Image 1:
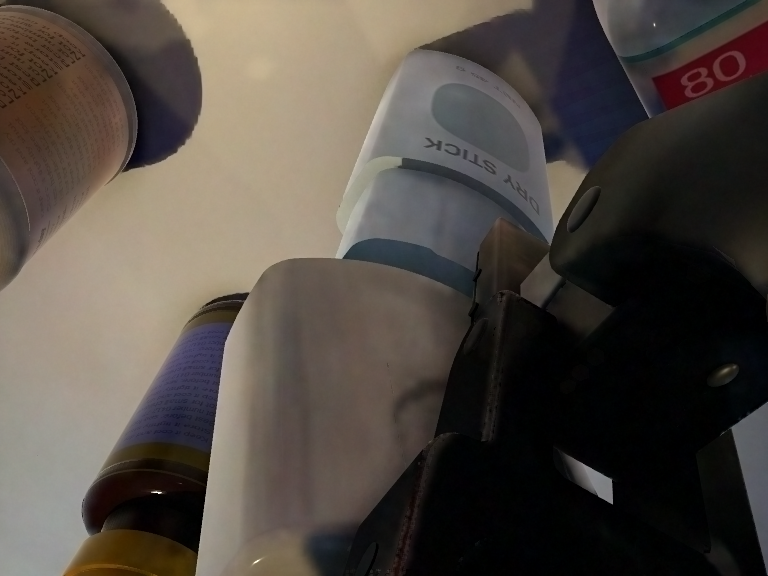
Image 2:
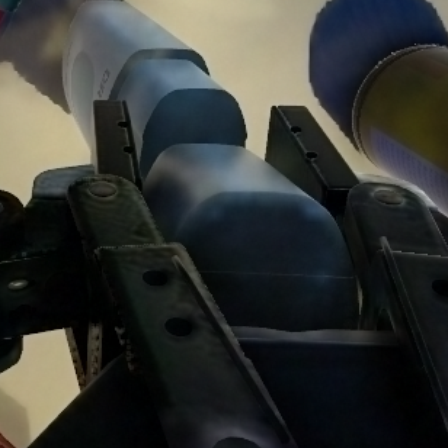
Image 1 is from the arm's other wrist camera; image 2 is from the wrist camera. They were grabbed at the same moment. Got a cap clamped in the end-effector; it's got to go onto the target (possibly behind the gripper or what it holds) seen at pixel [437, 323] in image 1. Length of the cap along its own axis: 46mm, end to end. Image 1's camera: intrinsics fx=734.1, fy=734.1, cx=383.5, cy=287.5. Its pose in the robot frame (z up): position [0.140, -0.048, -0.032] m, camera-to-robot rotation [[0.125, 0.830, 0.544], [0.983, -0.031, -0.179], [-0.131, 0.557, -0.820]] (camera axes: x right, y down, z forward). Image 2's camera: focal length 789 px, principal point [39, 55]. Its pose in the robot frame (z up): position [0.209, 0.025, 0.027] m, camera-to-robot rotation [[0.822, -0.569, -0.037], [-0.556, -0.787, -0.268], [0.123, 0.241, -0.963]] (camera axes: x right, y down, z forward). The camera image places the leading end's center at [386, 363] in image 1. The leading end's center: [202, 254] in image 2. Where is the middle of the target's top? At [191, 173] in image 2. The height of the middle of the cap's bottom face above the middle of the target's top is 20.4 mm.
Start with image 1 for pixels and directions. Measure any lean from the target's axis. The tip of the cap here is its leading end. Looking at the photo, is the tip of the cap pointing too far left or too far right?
It's pointing too far left.
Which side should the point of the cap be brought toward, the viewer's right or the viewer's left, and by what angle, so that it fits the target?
The viewer's right, 13°
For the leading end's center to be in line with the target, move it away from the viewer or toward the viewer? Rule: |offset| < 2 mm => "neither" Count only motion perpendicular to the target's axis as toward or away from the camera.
away
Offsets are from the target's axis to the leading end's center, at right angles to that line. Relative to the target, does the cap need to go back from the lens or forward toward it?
Back from the lens, 6.7 mm.
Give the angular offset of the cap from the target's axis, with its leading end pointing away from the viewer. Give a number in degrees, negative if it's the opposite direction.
+4
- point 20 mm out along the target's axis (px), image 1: [427, 403]
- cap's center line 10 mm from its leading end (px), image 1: [395, 409]
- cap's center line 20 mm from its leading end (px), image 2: [223, 288]
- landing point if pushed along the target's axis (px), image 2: [173, 210]
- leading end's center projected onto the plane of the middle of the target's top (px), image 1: [402, 285]
